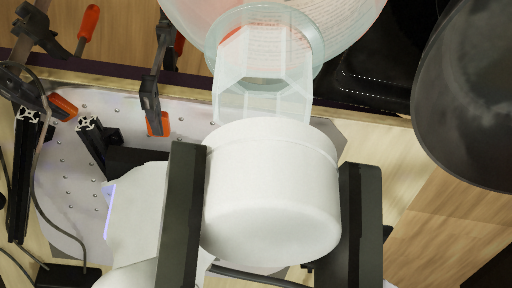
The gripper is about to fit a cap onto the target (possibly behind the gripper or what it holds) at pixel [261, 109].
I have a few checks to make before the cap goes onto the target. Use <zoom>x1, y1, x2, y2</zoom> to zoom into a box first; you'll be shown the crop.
<zoom>150, 48, 390, 288</zoom>
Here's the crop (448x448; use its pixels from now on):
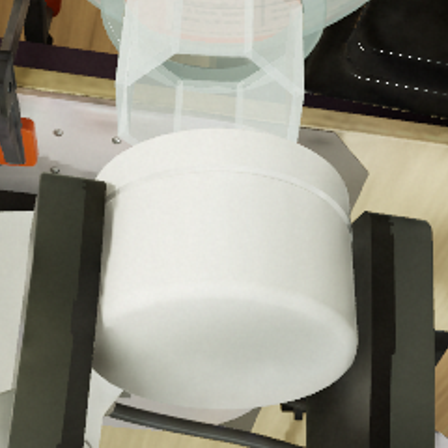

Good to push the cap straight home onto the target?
Not yet. Swing the cap's rear end 4° closer to the camera, pivoting on its leading end. Shift the cap 2 mm left. Then guide it straight on.
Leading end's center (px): (219, 205)
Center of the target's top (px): (208, 115)
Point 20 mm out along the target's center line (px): (203, 238)
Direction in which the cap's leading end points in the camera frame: [0.03, -0.81, 0.58]

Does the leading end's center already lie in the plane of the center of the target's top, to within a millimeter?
No
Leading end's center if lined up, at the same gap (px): (204, 204)
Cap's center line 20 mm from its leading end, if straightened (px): (214, 350)
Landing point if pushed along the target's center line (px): (222, 116)
